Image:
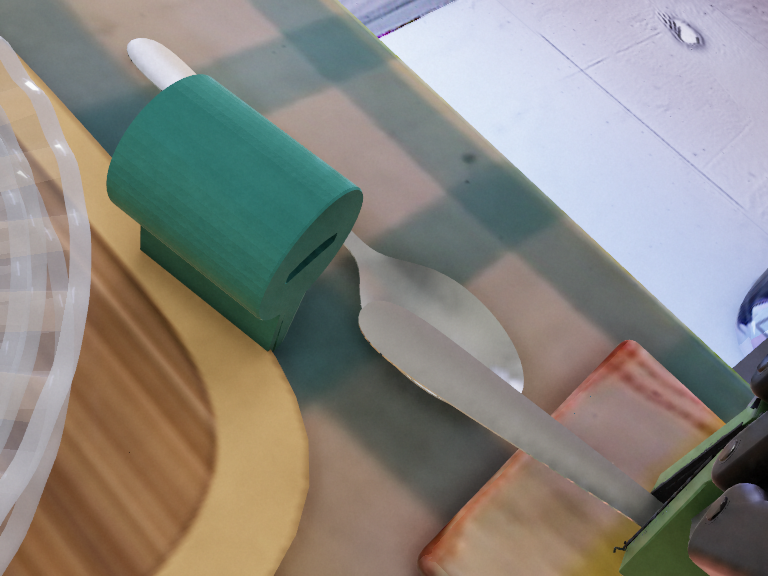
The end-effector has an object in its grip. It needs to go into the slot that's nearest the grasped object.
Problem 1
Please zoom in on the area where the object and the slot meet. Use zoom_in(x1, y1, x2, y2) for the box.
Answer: zoom_in(240, 230, 580, 570)
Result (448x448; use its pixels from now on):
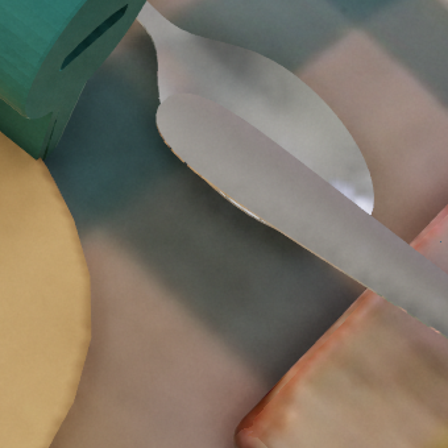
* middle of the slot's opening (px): (95, 34)
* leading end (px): (163, 101)
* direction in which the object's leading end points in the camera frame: [-0.79, -0.59, 0.19]
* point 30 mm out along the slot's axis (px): (228, 136)
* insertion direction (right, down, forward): [-0.78, -0.60, 0.16]
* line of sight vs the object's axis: 79°
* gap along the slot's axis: 17.5 mm
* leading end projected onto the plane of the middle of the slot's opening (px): (85, 41)
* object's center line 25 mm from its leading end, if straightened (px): (278, 190)
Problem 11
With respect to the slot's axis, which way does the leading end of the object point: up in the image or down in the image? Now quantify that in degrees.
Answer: 0°
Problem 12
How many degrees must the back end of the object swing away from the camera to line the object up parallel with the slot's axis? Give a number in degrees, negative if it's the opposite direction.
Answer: 2
